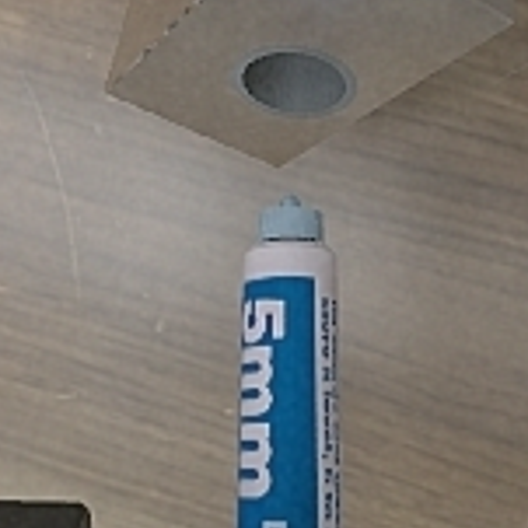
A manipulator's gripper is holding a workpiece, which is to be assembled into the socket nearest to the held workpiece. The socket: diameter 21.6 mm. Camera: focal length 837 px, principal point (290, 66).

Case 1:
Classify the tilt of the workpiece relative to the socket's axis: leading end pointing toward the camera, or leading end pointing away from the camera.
Toward

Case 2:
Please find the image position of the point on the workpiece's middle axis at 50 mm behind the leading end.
(289, 476)

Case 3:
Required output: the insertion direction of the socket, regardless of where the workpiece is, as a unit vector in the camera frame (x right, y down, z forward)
[0.10, -0.81, 0.58]

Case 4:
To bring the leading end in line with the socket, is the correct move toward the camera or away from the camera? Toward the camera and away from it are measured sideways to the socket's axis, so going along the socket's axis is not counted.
Toward

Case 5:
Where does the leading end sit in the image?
(290, 194)

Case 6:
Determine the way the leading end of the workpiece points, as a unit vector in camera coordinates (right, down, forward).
[0.00, -0.90, 0.43]

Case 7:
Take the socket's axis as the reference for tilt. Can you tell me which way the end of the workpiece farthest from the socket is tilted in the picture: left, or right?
Right

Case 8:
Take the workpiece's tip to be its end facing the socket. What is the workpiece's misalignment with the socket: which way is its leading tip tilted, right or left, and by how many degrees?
Left, 6.3 degrees

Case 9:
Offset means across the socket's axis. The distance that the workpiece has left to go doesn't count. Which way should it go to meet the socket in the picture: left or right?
Left

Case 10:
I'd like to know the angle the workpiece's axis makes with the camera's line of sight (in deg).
73.2°

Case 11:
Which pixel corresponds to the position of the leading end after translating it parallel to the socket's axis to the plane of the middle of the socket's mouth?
(301, 102)

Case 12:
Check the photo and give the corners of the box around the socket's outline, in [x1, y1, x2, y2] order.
[242, 52, 345, 112]

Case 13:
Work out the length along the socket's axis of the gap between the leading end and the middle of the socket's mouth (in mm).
22 mm

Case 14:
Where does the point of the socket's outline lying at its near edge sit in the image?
(297, 52)

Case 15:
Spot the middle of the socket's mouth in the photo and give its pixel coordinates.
(293, 83)
